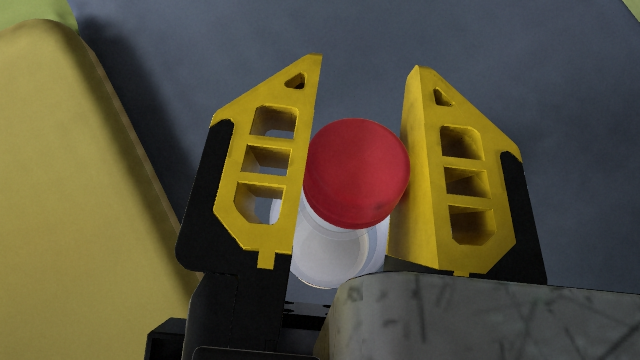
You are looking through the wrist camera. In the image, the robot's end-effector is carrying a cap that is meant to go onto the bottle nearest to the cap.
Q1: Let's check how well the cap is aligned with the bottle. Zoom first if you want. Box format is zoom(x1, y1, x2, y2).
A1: zoom(280, 110, 430, 260)
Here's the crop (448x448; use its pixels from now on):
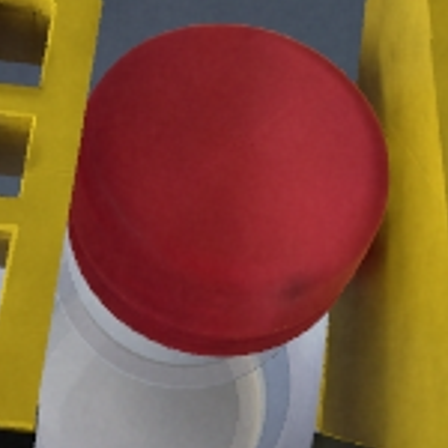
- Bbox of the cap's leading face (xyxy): [66, 102, 353, 358]
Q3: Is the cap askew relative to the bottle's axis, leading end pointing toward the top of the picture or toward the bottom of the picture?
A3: Down
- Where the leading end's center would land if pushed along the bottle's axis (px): (206, 235)
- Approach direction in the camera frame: [-0.01, 0.23, 0.97]
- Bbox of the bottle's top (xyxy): [66, 109, 318, 353]
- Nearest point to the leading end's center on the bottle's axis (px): (196, 216)
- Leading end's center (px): (211, 223)
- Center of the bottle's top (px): (192, 228)
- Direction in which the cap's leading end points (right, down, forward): [-0.10, 0.48, 0.87]
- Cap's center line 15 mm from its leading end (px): (235, 152)
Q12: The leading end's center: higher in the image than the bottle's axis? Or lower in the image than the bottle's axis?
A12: Lower
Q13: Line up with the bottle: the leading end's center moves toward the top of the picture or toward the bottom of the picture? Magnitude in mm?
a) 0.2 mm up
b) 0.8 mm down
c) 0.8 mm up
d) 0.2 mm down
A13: c
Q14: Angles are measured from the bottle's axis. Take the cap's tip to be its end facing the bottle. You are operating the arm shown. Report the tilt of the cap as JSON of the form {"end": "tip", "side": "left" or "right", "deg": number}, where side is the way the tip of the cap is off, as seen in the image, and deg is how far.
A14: {"end": "tip", "side": "left", "deg": 5}
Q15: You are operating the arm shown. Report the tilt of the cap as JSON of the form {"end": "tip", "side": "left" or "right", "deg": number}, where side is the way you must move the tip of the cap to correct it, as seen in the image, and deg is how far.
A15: {"end": "tip", "side": "right", "deg": 5}
